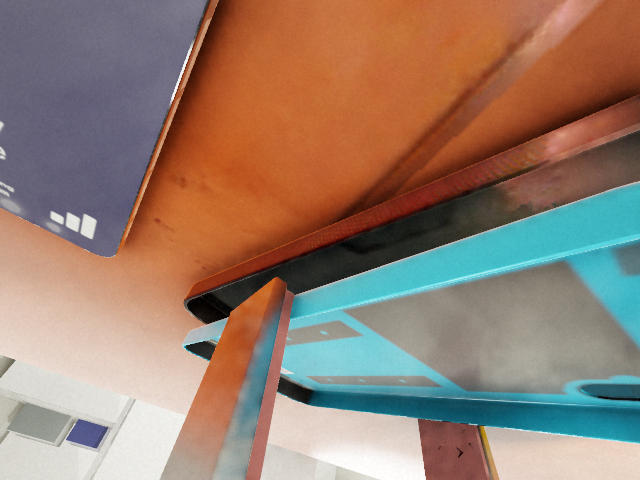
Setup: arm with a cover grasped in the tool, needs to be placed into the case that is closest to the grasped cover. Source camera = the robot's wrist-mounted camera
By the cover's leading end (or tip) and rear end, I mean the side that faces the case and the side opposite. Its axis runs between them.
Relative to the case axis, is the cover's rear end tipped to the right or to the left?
Left
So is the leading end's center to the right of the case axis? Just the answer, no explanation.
No
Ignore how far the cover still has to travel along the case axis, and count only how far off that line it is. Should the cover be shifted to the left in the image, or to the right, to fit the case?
It should be shifted to the right.
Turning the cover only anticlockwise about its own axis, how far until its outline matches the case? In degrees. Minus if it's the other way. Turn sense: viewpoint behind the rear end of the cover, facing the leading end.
-11
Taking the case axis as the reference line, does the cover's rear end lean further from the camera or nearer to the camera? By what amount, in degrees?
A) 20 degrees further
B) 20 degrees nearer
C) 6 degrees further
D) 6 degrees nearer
C
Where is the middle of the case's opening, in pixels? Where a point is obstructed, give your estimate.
[397, 315]
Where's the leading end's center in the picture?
[370, 353]
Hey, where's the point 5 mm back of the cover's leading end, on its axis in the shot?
[367, 368]
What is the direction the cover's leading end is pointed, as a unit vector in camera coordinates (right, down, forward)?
[0.28, -0.78, 0.57]
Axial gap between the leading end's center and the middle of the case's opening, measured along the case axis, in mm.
15 mm
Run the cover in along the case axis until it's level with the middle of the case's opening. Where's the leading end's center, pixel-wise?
[373, 313]
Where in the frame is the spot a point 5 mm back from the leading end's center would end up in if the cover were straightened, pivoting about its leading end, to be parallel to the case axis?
[369, 368]
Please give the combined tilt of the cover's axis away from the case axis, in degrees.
9 degrees
